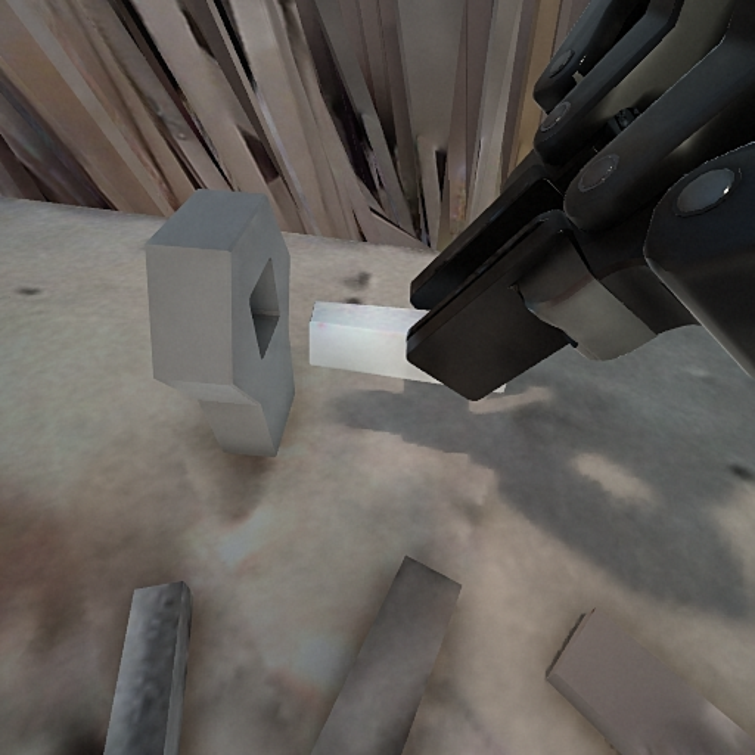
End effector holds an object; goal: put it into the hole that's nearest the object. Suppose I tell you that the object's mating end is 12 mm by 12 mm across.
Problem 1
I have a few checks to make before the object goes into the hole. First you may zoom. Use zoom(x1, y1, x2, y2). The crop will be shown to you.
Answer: zoom(230, 190, 470, 430)
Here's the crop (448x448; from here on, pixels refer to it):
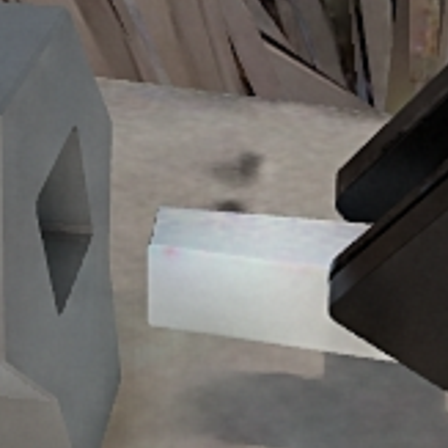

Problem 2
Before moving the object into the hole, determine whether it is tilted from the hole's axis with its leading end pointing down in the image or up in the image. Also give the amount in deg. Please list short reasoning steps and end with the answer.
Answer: Leading end at (149, 264)
20 mm back along its center line: (308, 282)
If it were straight, that would be at (308, 278)
The difference has a component of 3.6 px down in the image
At about 8.04 px/mm, that's 3.6 / 8.04 = 0.4 mm
Its rear end leans asin(0.4 / 20) = 1° that way, so its leading end points up in the image
Final answer: Up, 1°

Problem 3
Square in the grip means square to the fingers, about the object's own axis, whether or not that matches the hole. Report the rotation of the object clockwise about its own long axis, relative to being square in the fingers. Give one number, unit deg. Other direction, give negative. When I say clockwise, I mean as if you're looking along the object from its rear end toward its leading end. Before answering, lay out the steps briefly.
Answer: Across its leading end, its midline runs from (149, 221) to (149, 305)
Square in the fingers, that would run from (147, 226) to (151, 300)
So it's rolled about 11° clockwise
Final answer: 11

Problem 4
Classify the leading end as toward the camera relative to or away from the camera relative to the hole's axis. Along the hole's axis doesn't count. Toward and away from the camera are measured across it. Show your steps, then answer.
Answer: Leading end at (149, 264), hole at (67, 220)
Gap along the axis ≈ 9.5 mm
Pushed straight in, it lands at (74, 258)
Its miss has a component of 8.9 px away from the camera
Scale that way ≈ 2.41 px/mm
Offset = 8.9 / 2.41 = 3.7 mm
Final answer: Away

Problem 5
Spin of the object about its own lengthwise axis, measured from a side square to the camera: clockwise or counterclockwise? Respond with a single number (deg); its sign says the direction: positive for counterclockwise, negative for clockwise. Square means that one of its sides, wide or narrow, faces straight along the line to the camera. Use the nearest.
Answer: 30

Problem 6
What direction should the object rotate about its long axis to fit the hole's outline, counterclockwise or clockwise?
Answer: Counterclockwise

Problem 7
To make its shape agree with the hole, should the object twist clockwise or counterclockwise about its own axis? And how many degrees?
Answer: Counterclockwise, 10°

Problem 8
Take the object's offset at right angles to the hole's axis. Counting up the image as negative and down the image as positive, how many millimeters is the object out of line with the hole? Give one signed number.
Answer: +4.5 mm

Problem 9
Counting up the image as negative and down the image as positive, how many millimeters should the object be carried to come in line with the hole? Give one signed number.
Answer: -4.5 mm

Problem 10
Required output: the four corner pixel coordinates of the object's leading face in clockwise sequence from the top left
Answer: (157, 202), (157, 284), (141, 328), (140, 241)

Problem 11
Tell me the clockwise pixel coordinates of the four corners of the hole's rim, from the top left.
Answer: (76, 120), (93, 234), (58, 320), (34, 202)

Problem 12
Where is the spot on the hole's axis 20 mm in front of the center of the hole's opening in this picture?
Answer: (233, 235)

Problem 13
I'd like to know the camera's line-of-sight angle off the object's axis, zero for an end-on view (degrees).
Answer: 80°

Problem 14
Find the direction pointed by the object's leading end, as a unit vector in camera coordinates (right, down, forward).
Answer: [-0.99, -0.11, 0.00]

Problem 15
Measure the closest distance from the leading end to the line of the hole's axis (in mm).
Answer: 5.8 mm
